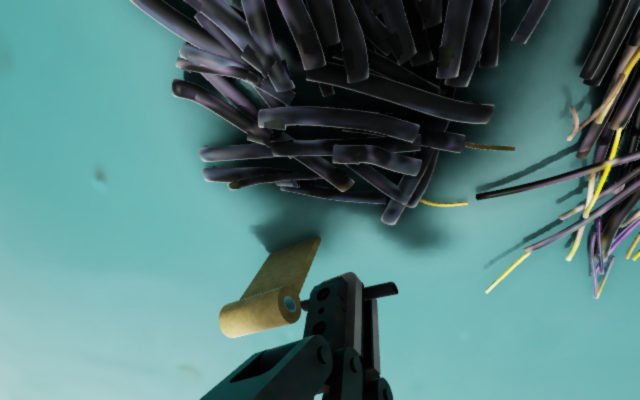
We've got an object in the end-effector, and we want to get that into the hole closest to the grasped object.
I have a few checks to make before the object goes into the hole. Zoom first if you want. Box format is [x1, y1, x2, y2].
[250, 260, 350, 360]
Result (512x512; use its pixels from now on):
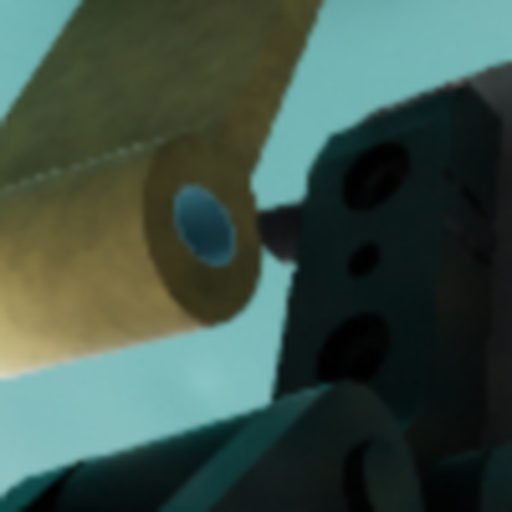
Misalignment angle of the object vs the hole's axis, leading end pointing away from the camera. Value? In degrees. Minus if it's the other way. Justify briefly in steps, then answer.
If it were straight, the object would be seen about 54° from end-on
It's seen about 52° from end-on
Its back end leans 54 - 52 = 2° closer to the camera, so its leading end points farther from the camera
So: 2
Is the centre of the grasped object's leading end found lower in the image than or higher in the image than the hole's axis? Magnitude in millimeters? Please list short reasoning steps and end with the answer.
Leading end at [278, 236], hole at [205, 225]
Gap along the axis ≈ 8.4 mm
Pushed straight in, it lands at [210, 254]
Its miss has a component of 29.2 px down in the image
Scale that way ≈ 10.71 px/mm
Offset = 29.2 / 10.71 = 2.7 mm
So: Lower, 2.7 mm
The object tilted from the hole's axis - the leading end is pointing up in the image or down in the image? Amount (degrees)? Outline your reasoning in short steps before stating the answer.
Leading end at [278, 236]
10 mm back along its center line: [363, 219]
If it were straight, that would be at [364, 213]
The difference has a component of 5.2 px down in the image
At about 11.33 px/mm, that's 5.2 / 11.33 = 0.5 mm
Its back end leans asin(0.5 / 10) = 3° that way, so its leading end points up in the image
So: Up, 3°
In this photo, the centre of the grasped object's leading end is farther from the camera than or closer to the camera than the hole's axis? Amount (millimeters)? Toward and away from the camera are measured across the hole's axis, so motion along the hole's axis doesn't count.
Closer, 0.2 mm
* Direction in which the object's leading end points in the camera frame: [-0.80, 0.31, 0.51]
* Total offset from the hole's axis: 2.7 mm
